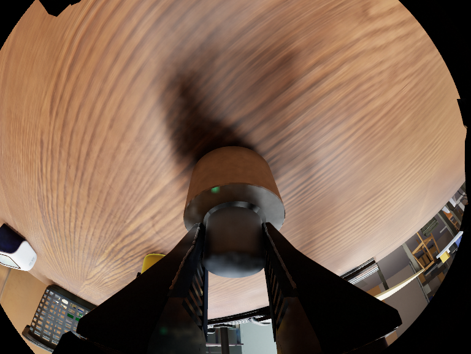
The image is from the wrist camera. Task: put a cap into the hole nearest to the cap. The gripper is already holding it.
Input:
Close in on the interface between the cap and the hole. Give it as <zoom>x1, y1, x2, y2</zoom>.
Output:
<zoom>170, 170, 290, 290</zoom>
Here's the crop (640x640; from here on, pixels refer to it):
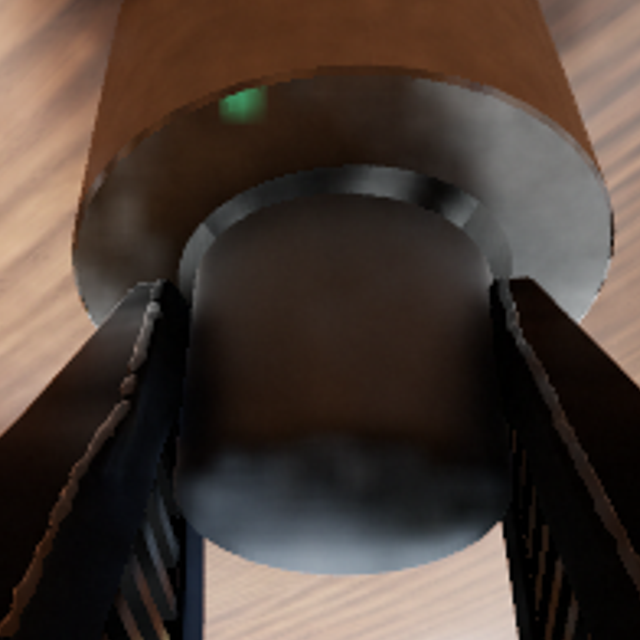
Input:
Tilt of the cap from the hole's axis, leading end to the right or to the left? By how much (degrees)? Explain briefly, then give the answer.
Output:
Leading end at (343, 298)
20 mm back along its center line: (343, 458)
If it were straight, that would be at (355, 459)
The difference has a component of 11.7 px to the left
At about 10.55 px/mm, that's 11.7 / 10.55 = 1.1 mm
Its rear end leans asin(1.1 / 20) = 3° that way, so its leading end points to the right
Answer: Right, 3 degrees
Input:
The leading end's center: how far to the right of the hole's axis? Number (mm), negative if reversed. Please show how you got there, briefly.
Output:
Leading end at (343, 298), hole at (346, 286)
Gap along the axis ≈ 1.9 mm
Pushed straight in, it lands at (342, 285)
Its miss has a component of 3.6 px to the left
Scale that way ≈ 9.14 px/mm
Offset = 3.6 / 9.14 = 0.4 mm
Answer: -0.4
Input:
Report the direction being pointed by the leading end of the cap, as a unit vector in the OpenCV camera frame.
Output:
[0.00, -0.58, 0.81]
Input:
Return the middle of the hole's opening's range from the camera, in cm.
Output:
10.9 cm
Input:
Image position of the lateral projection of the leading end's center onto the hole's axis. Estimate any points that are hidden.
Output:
(347, 299)
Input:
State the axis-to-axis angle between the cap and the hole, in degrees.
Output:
3 degrees
